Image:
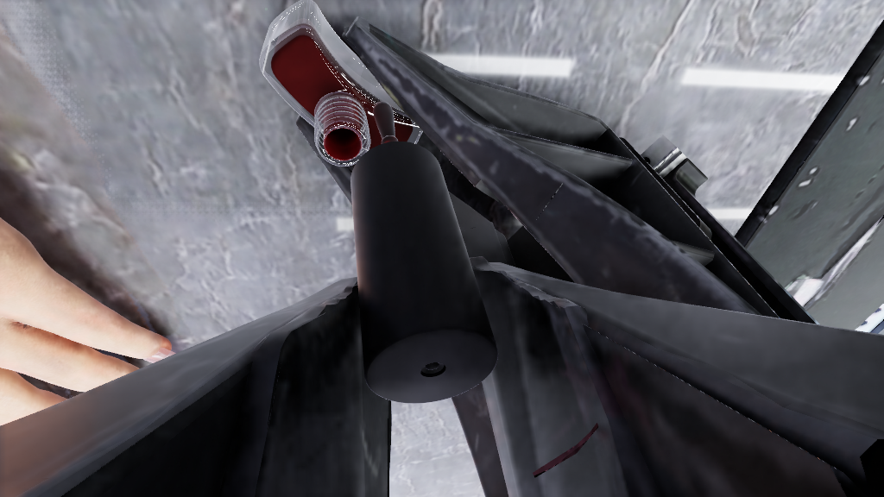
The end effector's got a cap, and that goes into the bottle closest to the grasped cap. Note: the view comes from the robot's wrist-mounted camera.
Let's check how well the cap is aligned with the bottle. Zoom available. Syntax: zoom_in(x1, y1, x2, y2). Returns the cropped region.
zoom_in(250, 0, 480, 230)
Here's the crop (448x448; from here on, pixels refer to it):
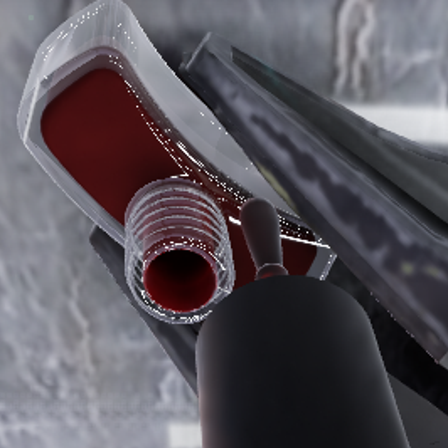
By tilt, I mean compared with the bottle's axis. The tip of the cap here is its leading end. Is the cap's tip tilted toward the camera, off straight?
Yes.
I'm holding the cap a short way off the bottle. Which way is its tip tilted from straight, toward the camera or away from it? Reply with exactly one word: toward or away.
toward
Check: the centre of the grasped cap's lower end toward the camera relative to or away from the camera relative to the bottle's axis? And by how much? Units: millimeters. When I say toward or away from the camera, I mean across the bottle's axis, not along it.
toward, 8.1 mm
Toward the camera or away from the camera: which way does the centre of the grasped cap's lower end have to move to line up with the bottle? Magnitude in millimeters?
away, 8.1 mm
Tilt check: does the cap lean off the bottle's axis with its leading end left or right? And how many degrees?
left, 1 degree
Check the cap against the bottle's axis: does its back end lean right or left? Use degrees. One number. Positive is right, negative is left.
1
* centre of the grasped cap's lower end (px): (257, 211)
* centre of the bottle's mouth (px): (180, 281)
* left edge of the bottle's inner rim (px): (145, 282)
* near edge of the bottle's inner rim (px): (177, 250)
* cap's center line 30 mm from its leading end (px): (290, 388)
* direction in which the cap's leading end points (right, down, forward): [-0.18, -0.69, 0.70]
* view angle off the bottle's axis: 29 degrees
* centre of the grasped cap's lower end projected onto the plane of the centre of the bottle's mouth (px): (256, 207)
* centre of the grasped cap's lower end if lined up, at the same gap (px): (180, 285)
